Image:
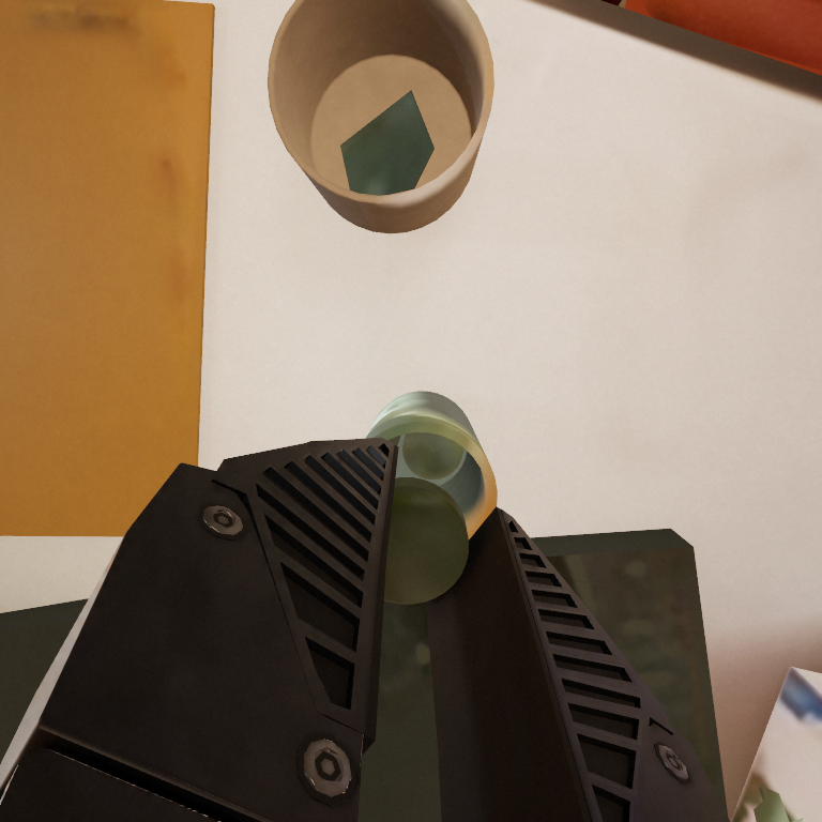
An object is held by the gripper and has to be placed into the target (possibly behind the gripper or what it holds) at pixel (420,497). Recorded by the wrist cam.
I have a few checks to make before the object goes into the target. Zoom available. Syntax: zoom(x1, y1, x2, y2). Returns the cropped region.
zoom(320, 360, 580, 620)
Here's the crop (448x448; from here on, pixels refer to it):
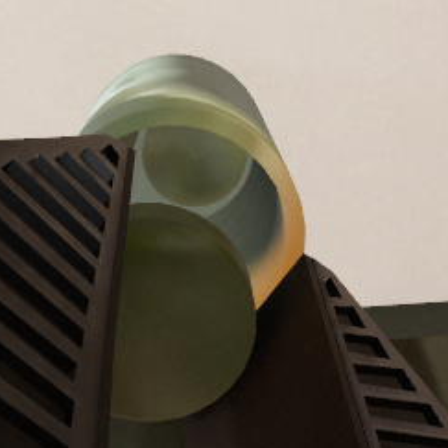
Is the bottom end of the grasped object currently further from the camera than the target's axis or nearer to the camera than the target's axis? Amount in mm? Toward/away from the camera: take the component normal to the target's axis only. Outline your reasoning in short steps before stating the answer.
Leading end at (149, 300), target at (172, 238)
Gap along the axis ≈ 16.0 mm
Pushed straight in, it lands at (153, 257)
Its miss has a component of 20.5 px further from the camera
Scale that way ≈ 6.72 px/mm
Offset = 20.5 / 6.72 = 3.1 mm
Answer: 3.1 mm further
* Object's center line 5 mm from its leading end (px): (147, 317)
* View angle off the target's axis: 18°
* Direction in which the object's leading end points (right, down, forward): [0.03, -0.18, 0.98]
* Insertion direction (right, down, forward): [0.03, -0.15, 0.99]
